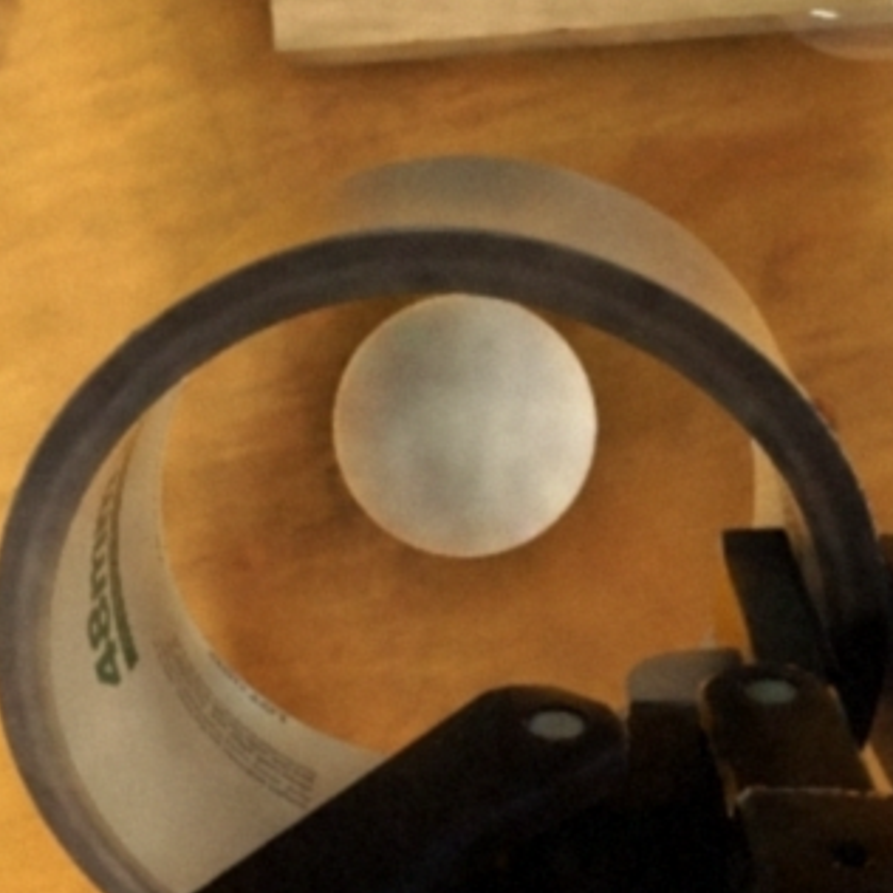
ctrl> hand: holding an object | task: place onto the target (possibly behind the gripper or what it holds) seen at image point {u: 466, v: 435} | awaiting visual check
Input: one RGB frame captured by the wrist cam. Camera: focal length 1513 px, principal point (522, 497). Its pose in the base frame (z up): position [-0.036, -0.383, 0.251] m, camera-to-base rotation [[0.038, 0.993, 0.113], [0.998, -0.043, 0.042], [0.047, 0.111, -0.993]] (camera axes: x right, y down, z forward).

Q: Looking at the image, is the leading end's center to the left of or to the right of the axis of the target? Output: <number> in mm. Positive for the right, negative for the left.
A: -1.9
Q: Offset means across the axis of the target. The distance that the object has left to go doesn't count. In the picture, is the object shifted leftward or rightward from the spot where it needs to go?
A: It's shifted leftward.
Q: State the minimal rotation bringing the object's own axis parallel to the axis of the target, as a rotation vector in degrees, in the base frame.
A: [-4, -14, 0]
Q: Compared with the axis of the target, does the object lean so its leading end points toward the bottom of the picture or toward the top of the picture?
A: Up
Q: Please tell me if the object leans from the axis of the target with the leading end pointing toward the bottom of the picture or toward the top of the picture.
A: Up
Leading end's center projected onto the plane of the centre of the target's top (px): (452, 486)
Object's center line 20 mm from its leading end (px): (443, 556)
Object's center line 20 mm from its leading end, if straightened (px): (452, 516)
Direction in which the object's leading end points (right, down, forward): [0.01, -0.35, 0.94]
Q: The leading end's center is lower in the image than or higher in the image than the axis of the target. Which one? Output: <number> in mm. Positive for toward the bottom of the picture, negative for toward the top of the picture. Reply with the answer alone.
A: 7.3
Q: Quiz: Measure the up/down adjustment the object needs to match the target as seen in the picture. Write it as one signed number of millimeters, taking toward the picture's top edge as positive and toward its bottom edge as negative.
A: +7.3 mm
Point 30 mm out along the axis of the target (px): (468, 452)
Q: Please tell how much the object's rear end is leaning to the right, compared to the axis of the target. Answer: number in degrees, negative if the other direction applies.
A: -3
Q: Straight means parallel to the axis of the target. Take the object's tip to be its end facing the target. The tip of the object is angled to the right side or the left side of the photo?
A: It is angled to the right side.
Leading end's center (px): (452, 497)
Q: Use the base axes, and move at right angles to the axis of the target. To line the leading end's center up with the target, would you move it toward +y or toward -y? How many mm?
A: +y, 2.2 mm
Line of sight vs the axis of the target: 4 deg
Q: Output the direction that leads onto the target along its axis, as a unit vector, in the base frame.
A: [0.00, 0.00, -1.00]
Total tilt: 14 deg
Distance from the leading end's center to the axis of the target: 7.5 mm
